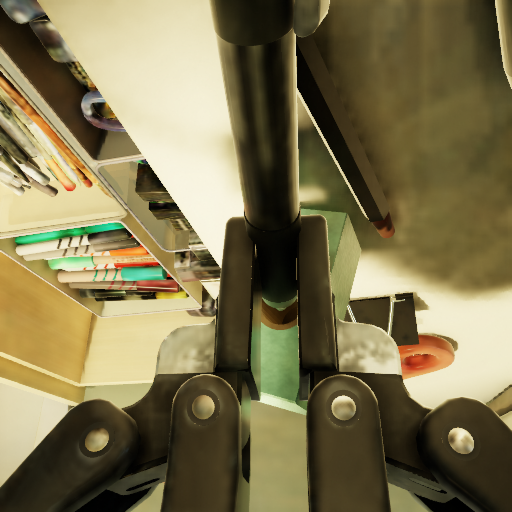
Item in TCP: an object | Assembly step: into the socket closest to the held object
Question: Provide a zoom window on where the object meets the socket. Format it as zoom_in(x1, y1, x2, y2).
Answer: zoom_in(180, 190, 360, 370)
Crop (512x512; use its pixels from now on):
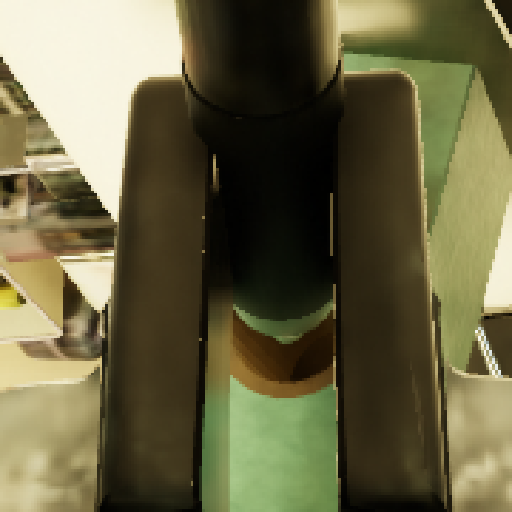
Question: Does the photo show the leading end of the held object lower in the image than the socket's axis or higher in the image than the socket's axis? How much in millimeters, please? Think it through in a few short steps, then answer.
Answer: Leading end at (287, 333), socket at (291, 320)
Gap along the axis ≈ 2.7 mm
Pushed straight in, it lands at (295, 342)
Its miss has a component of 22.7 px down in the image
Scale that way ≈ 9.15 px/mm
Offset = 22.7 / 9.15 = 2.5 mm
Answer: 2.5 mm lower
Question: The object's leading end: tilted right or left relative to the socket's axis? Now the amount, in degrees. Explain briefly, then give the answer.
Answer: Leading end at (287, 333)
30 mm back along its center line: (271, 161)
If it were straight, that would be at (177, 208)
The difference has a component of 90.0 px right
At about 11.57 px/mm, that's 90.0 / 11.57 = 7.8 mm
Its tail end leans asin(7.8 / 30) = 15° that way, so its leading end points left
Answer: 15° left
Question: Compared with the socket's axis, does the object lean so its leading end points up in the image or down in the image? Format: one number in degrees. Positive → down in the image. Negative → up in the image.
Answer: 7
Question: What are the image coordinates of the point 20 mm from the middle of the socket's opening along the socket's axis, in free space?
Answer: (225, 242)
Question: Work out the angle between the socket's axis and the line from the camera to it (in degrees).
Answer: 27
